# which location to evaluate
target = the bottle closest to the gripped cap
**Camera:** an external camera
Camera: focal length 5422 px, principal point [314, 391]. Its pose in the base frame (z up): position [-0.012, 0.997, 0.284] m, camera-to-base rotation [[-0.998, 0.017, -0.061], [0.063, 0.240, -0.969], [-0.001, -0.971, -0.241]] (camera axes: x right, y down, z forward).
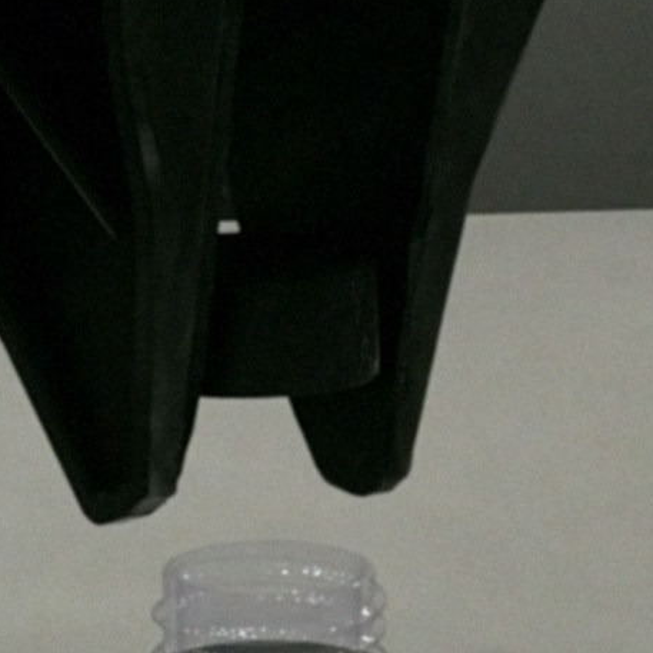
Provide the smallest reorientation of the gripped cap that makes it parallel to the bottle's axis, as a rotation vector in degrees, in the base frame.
[-2, -1, 0]
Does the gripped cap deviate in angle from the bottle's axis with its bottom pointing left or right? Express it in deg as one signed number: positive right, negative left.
1
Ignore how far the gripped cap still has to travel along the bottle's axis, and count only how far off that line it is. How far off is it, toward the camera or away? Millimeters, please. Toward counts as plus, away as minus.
-3 mm
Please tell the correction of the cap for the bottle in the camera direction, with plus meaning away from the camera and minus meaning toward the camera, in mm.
-3 mm
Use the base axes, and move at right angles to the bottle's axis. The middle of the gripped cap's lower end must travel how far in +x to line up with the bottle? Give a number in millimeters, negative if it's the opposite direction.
-2
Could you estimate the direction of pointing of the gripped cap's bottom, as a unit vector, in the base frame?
[-0.01, 0.03, -1.00]
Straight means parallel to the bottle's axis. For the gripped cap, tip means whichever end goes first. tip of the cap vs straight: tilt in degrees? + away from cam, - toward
-2°
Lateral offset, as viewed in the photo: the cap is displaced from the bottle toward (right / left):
Left
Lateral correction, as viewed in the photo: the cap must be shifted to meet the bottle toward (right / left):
Right
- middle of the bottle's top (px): [268, 568]
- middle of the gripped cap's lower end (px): [249, 372]
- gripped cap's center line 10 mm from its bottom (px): [248, 287]
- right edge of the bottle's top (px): [376, 567]
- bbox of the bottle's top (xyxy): [163, 539, 374, 597]
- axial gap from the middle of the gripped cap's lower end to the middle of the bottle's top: 23 mm
